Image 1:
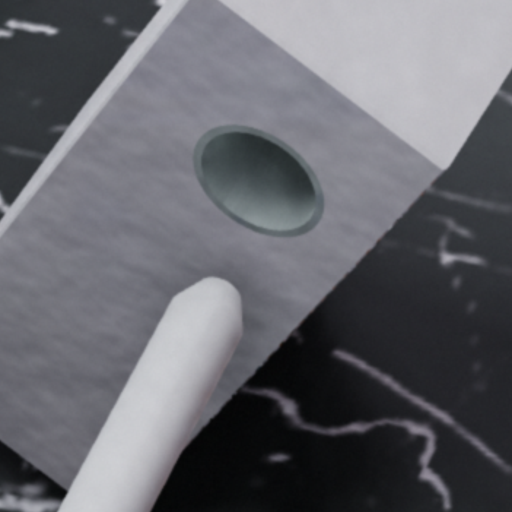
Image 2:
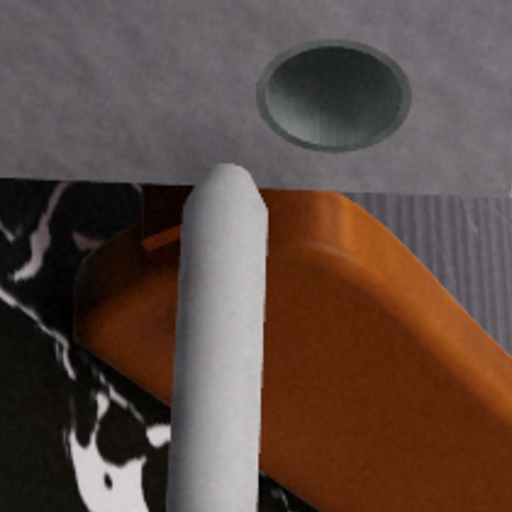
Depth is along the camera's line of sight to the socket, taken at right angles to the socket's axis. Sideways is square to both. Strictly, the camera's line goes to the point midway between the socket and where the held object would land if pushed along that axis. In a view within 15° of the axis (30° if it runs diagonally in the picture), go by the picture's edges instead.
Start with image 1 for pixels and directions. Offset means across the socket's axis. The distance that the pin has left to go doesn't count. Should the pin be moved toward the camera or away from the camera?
toward the camera

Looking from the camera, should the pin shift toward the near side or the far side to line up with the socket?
Near side

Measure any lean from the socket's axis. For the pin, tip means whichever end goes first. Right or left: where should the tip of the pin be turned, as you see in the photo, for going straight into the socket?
right

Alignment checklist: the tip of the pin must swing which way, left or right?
right
